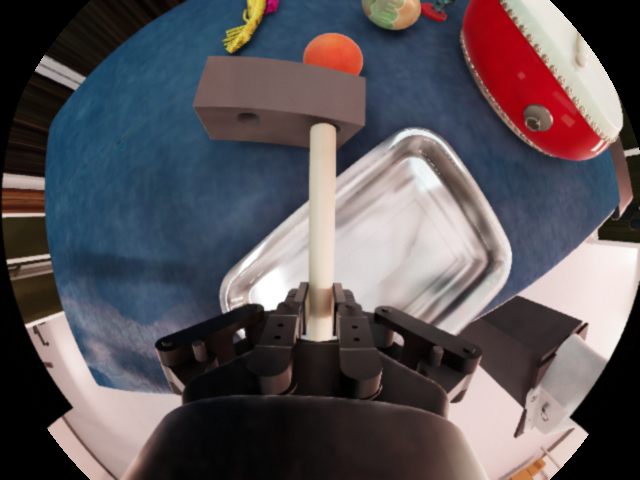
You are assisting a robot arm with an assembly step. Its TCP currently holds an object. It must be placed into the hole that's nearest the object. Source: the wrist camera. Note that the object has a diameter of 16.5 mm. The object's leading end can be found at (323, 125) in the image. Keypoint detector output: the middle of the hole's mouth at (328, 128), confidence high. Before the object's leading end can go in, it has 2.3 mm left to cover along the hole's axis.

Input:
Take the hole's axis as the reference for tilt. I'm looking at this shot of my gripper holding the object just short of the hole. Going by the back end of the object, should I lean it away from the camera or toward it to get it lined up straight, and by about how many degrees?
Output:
Toward the camera, 5°
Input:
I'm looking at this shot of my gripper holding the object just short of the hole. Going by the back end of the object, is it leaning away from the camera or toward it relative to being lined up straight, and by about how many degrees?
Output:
Away from the camera, 5°
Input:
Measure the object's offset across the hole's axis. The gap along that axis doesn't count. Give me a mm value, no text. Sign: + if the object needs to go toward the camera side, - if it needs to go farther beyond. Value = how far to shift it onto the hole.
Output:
-9
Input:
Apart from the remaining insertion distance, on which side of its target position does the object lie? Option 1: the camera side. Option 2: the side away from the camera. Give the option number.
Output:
1
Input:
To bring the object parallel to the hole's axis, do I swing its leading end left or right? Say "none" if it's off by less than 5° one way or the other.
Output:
none
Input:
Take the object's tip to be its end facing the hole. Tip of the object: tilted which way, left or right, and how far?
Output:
3° to the left
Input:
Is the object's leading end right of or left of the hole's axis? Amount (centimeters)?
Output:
left, 0.4 cm
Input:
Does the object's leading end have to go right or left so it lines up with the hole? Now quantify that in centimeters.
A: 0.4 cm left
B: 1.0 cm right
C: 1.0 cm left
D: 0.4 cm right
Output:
D
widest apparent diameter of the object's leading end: 23 px
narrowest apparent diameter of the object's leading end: 7 px
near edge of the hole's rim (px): (328, 123)
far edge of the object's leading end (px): (322, 129)
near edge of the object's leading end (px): (323, 121)
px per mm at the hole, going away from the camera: 0.6
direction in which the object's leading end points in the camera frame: [0.01, -0.99, -0.16]
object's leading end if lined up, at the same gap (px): (328, 131)
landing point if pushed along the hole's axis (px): (323, 122)
